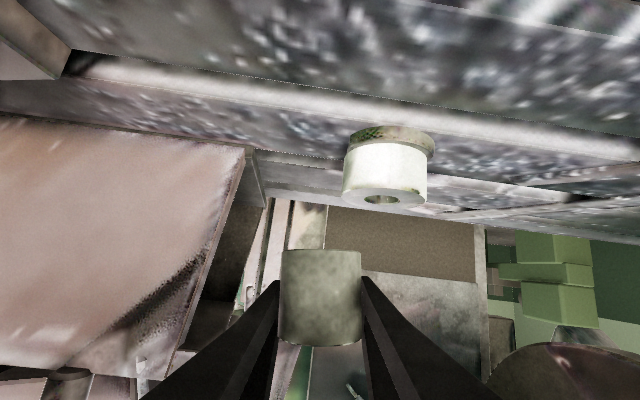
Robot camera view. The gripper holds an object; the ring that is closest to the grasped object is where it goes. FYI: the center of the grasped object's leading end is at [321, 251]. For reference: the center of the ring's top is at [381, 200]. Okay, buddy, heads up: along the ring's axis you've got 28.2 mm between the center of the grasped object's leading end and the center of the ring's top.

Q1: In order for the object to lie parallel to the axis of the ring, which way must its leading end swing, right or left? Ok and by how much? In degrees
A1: Right, 6°

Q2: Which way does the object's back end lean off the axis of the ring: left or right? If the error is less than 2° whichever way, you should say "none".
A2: Right

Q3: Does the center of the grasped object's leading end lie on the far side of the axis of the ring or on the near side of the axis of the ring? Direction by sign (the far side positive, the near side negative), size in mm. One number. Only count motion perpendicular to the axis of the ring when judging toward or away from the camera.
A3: -10.6

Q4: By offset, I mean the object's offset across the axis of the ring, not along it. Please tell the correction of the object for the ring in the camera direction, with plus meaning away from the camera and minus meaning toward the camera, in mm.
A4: +10.6 mm

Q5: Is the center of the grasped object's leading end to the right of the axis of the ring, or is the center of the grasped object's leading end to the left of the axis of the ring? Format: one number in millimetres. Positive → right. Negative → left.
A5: -25.6

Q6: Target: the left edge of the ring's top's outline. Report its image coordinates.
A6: [340, 197]

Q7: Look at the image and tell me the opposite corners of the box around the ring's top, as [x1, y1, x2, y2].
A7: [340, 187, 426, 210]

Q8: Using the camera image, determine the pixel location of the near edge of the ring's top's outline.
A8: [387, 187]

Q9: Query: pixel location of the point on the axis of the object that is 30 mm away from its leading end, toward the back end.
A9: [319, 327]

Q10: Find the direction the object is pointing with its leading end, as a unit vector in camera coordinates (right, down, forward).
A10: [0.02, -0.96, 0.26]

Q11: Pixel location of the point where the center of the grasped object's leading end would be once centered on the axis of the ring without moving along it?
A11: [378, 259]

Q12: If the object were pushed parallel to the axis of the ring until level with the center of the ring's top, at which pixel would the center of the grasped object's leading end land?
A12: [327, 189]
